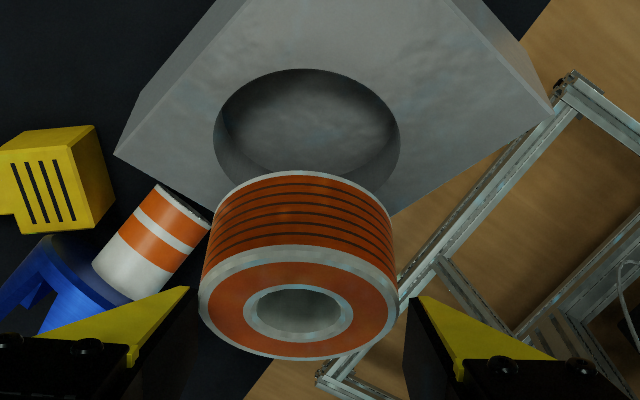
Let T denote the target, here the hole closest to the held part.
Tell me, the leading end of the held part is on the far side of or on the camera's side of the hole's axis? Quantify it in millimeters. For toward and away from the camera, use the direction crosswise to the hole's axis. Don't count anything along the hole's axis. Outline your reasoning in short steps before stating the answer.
Leading end at [302, 232], hole at [306, 149]
Gap along the axis ≈ 18.6 mm
Pushed straight in, it lands at [305, 180]
Its miss has a component of 30.9 px away from the camera
Scale that way ≈ 2.79 px/mm
Offset = 30.9 / 2.79 = 11.1 mm
Answer: far side, 11.1 mm

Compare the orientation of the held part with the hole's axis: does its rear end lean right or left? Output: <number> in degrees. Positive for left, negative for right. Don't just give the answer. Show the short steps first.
Leading end at [302, 232]
20 mm back along its center line: [298, 302]
If it were straight, that would be at [298, 301]
The difference has a component of 0.6 px right
At about 4.51 px/mm, that's 0.6 / 4.51 = 0.1 mm
Its rear end leans asin(0.1 / 20) = 0° that way
Answer: 0
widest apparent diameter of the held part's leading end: 178 px
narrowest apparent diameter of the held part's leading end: 115 px
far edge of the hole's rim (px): [302, 212]
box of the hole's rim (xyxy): [213, 68, 400, 212]
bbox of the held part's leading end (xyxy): [213, 168, 391, 283]
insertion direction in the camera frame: [0.03, -0.72, 0.69]
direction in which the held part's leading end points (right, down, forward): [0.02, -0.73, 0.69]
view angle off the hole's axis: 41 degrees
